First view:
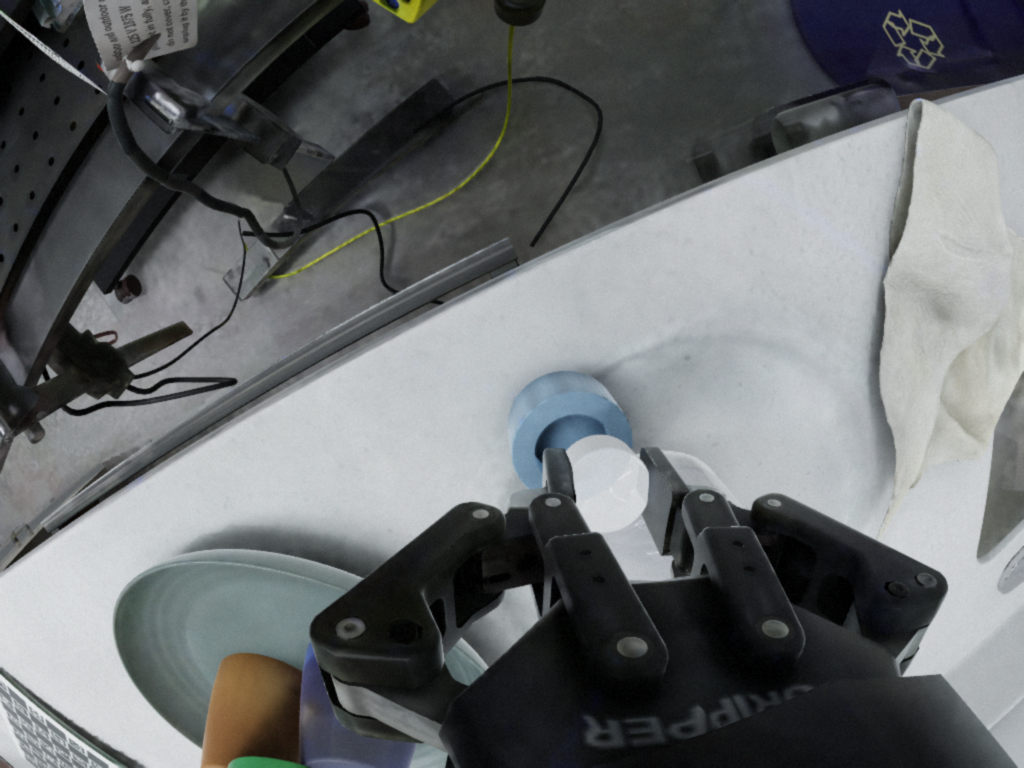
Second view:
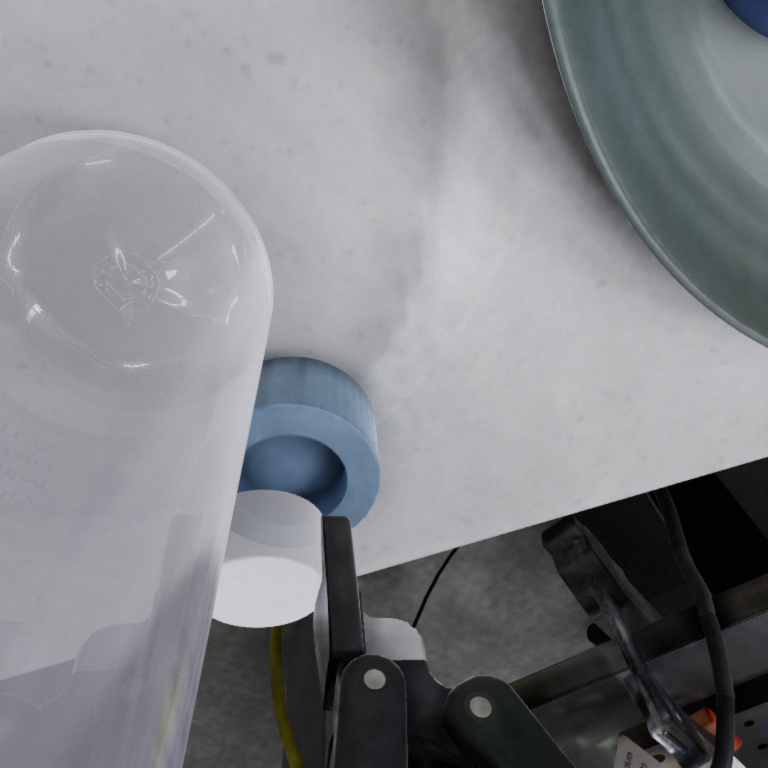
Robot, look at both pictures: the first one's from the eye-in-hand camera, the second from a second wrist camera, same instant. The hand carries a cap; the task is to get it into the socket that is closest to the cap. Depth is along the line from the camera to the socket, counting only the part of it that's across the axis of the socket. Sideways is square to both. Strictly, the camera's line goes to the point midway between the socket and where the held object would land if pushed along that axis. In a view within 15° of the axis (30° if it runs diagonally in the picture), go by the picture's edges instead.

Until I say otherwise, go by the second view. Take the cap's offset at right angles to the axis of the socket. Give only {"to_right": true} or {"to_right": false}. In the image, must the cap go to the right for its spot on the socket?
{"to_right": true}
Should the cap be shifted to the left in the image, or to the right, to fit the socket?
It should be shifted to the right.
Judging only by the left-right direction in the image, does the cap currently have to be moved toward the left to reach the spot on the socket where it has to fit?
No
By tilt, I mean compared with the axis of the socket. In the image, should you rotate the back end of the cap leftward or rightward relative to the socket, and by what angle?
Leftward, 4°
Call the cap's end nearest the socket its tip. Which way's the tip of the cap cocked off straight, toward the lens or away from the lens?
Toward
